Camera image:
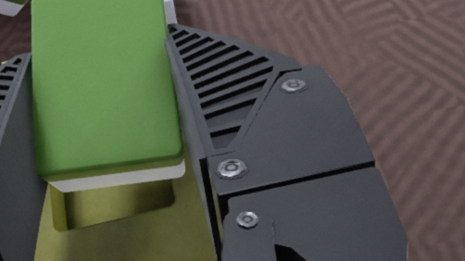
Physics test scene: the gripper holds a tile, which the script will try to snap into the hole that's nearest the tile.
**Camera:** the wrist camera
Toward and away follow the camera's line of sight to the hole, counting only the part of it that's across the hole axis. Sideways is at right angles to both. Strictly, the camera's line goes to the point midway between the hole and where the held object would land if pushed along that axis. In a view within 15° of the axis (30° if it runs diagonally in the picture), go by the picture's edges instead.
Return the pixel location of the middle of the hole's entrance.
[103, 139]

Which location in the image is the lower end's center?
[116, 102]

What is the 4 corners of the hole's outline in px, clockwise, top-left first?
[39, 82], [145, 58], [176, 204], [54, 233]

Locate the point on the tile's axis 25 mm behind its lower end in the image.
[101, 69]

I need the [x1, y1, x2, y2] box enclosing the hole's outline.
[39, 58, 176, 233]

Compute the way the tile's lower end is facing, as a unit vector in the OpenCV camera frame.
[0.04, 0.39, 0.92]

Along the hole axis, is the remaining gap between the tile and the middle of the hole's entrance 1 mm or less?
No

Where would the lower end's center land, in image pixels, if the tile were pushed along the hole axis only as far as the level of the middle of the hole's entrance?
[124, 119]

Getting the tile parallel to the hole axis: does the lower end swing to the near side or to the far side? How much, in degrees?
Near side, 6°

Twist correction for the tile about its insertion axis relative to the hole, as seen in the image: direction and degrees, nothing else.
counterclockwise 5°

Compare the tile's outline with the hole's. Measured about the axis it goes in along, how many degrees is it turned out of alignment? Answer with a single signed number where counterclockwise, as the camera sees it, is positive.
-5 degrees

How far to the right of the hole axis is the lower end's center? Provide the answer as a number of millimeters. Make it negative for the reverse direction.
9

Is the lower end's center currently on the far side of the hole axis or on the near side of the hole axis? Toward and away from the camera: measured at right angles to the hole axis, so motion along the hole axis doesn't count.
Far side

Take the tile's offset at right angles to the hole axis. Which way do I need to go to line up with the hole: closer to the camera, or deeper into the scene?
Closer to the camera.

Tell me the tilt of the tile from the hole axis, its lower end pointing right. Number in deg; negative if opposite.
-1

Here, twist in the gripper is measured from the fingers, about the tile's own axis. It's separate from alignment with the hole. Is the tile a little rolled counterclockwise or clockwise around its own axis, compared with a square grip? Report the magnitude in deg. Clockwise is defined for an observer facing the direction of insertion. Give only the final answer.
Clockwise, 5°
